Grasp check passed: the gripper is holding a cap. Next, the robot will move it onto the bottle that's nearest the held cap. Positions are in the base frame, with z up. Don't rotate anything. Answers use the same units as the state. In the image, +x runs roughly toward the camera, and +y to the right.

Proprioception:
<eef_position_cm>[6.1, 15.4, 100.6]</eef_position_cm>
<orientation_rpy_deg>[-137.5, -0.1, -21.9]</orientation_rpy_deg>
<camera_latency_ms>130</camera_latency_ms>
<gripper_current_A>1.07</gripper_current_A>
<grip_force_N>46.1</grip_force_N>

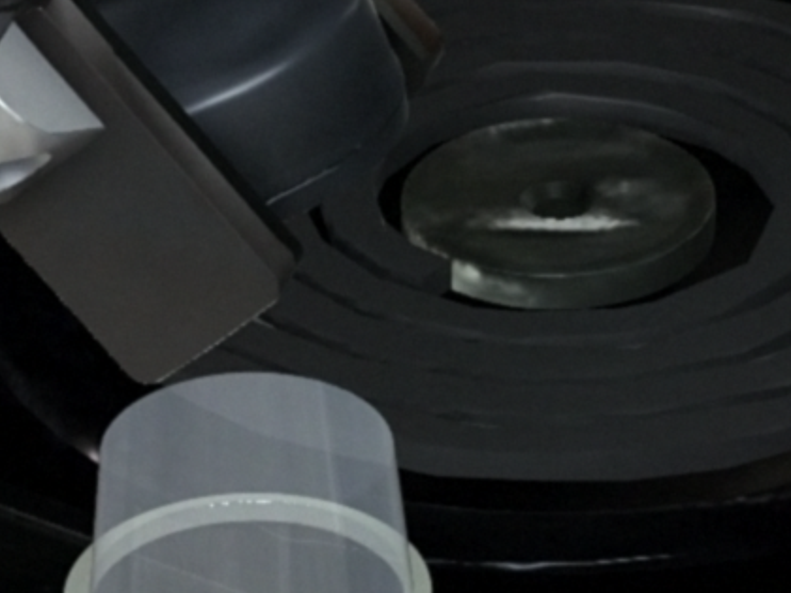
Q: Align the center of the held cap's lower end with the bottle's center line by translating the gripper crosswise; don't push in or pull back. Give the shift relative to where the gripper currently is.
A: [-0.3, 0.1, 0.0]
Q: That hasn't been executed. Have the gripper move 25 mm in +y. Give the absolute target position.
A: [6.1, 17.9, 100.6]
